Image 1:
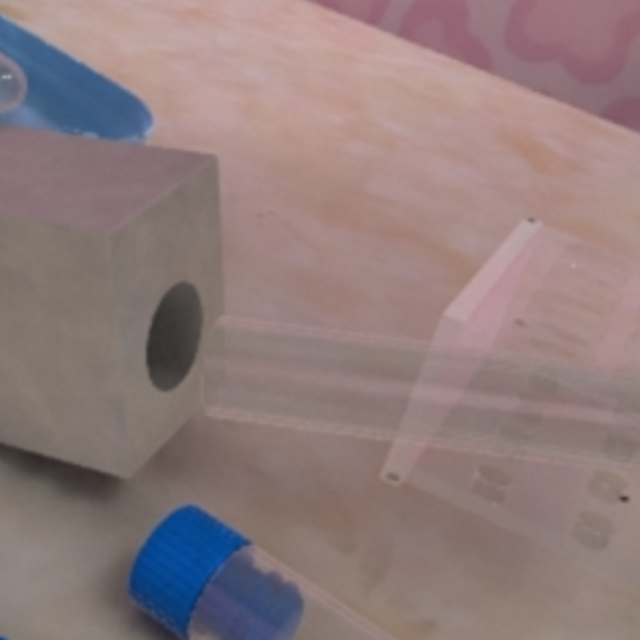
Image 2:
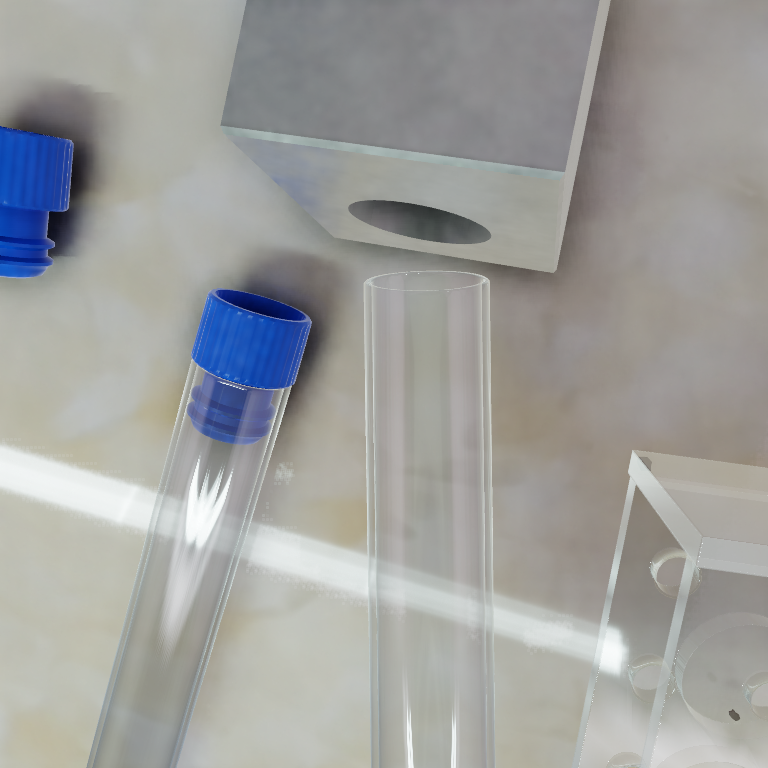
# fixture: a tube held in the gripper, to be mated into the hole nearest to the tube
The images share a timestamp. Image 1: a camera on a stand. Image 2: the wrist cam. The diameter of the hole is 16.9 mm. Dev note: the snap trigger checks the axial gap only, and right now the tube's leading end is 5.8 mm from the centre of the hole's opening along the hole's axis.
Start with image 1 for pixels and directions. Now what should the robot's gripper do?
Tilt the tube's tail end 5 degrees toward the bottom of the picture and 11 degrees nearer to the camera, pivoting on its leading end. Shift the tube 2.9 mm toward the top of the picture and 3.5 mm nearer to the camera. Then guide it straight in.

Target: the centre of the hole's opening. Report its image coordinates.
x=175, y=336

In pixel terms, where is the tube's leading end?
x=215, y=365

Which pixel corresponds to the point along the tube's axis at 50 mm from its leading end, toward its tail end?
x=557, y=410

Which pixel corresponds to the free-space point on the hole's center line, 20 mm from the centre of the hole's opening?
x=297, y=363

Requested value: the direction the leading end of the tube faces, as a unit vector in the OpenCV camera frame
[-0.96, -0.12, 0.24]

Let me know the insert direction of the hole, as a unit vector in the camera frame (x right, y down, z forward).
[-0.89, -0.19, 0.42]

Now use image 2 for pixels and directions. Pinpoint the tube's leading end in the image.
x=426, y=281

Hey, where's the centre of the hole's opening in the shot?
x=419, y=223

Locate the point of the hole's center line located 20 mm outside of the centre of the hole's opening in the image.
x=384, y=392

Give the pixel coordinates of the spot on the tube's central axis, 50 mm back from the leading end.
x=432, y=699

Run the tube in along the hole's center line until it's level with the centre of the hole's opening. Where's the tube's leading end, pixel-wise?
x=435, y=234

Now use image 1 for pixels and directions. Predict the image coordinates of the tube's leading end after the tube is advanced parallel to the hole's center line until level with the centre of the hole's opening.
x=181, y=358
